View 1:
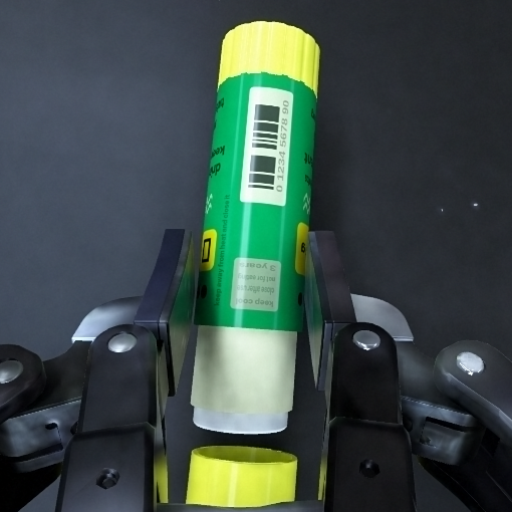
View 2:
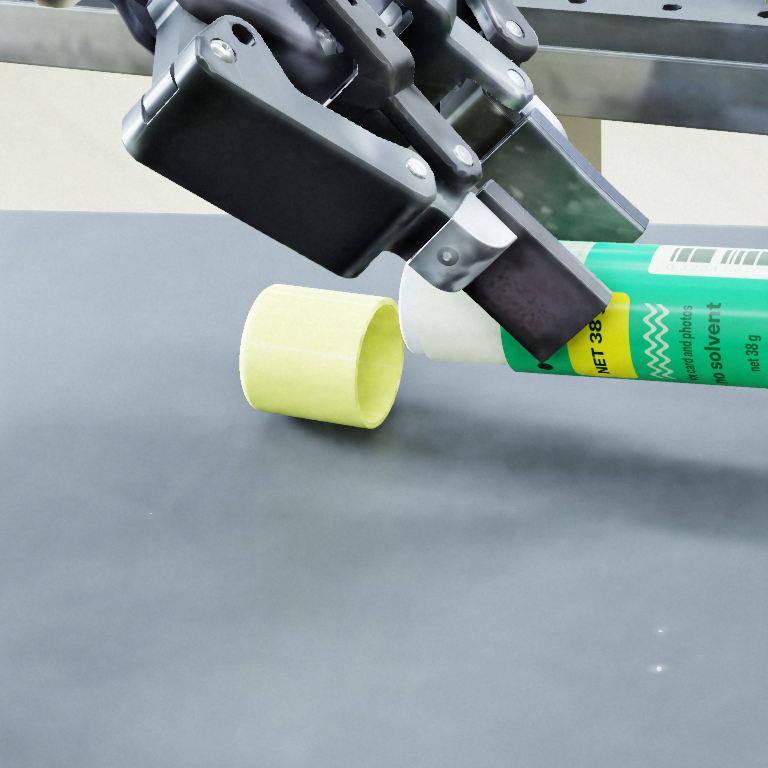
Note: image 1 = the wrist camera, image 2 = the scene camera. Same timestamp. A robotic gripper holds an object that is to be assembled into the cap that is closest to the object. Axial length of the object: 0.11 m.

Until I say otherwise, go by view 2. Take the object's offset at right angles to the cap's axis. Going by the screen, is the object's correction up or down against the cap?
The correction is down on the screen.
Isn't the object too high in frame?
Yes
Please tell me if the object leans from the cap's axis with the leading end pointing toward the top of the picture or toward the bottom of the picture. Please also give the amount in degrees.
down, 4°
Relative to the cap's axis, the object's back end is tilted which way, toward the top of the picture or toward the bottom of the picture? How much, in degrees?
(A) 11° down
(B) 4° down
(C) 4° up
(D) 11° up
C
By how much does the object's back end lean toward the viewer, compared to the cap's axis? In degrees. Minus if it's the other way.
1
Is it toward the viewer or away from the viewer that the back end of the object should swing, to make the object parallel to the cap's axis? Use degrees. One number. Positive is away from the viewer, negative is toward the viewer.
1
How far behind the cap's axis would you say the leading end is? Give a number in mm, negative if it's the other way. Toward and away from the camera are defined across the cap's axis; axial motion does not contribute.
-6.5
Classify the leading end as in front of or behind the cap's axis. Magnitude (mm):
in front, 6.5 mm
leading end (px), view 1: (240,425)
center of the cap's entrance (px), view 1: (244,453)
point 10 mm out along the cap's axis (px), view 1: (248,417)
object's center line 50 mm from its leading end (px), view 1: (255,239)
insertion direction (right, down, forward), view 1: [-0.07, 0.96, -0.28]
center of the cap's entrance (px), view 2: (380,363)
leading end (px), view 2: (417,299)
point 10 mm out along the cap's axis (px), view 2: (420,369)
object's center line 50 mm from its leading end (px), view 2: (629,311)
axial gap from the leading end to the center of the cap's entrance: 9.4 mm
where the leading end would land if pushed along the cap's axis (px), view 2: (379,294)
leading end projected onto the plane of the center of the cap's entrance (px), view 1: (236,463)
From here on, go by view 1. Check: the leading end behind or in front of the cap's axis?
in front
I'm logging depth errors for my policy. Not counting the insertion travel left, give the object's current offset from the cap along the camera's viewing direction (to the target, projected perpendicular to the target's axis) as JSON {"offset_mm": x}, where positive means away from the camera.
{"offset_mm": -16.8}
